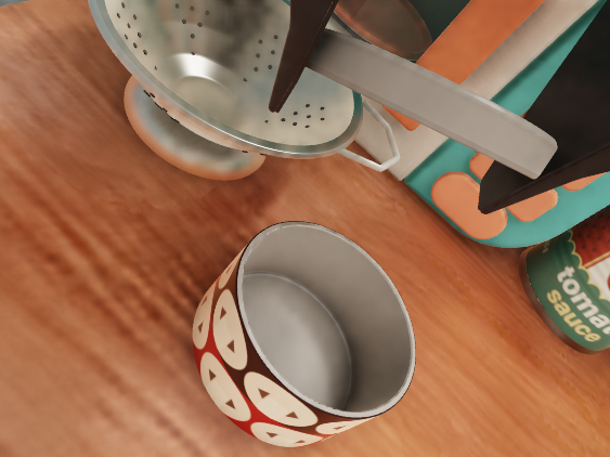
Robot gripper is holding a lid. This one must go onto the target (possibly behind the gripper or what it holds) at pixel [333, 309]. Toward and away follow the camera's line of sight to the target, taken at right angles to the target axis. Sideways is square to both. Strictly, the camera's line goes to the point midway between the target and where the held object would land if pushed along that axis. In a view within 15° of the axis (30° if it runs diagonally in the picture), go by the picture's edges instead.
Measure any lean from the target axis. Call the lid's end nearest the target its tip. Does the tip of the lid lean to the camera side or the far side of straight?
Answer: It leans to the camera side, by 22°.

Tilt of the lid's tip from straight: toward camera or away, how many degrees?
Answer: Toward, 22°

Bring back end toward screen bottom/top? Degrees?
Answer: Toward screen bottom, 19°

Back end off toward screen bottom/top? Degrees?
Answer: Toward screen top, 19°

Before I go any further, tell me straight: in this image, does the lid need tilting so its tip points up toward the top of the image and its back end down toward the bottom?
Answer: Yes

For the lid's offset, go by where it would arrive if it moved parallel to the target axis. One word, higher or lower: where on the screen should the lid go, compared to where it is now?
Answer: lower

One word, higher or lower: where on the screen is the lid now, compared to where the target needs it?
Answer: higher

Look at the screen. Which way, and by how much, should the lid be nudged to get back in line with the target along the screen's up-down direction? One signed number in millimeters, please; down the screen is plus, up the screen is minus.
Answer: +24 mm

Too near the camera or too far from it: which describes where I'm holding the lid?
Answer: Too far from it.

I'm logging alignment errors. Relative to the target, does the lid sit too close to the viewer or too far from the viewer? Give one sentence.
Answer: It sits too far from the viewer.

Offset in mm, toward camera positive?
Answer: -23 mm
